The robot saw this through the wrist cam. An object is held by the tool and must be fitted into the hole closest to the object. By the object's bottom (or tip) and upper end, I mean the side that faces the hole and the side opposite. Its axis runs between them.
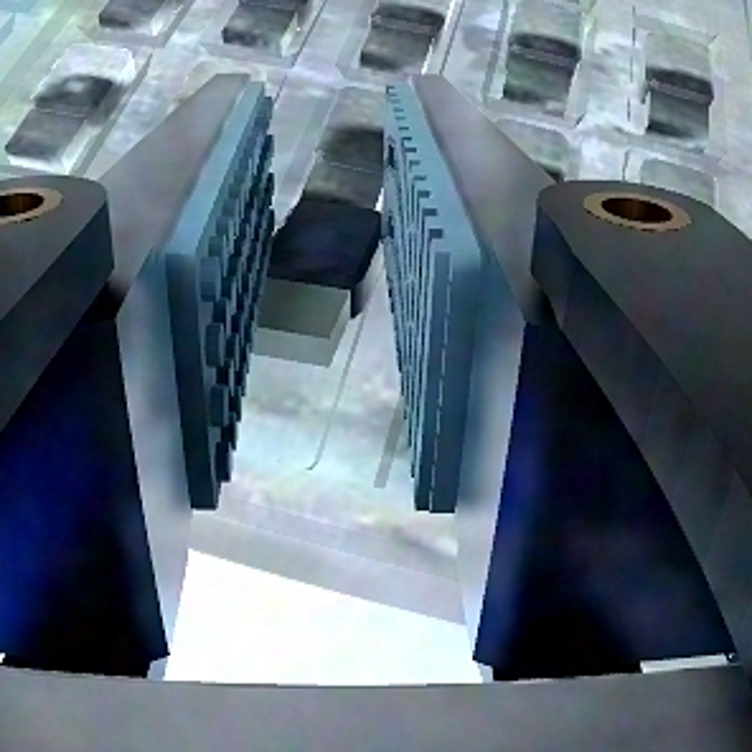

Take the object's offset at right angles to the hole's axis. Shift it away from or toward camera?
Toward
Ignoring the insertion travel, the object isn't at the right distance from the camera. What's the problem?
It's too far from the camera.
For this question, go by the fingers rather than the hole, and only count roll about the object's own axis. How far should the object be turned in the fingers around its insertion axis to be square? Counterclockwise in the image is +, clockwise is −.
15°
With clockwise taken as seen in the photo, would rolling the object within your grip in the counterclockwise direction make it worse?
No
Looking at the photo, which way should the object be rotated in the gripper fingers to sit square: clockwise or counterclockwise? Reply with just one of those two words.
counterclockwise
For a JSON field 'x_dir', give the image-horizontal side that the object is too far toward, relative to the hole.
right
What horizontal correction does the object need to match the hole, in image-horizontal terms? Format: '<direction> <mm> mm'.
left 4.5 mm
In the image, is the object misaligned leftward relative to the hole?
No
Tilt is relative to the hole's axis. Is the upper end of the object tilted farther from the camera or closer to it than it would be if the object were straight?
farther
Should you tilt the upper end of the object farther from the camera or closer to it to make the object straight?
closer
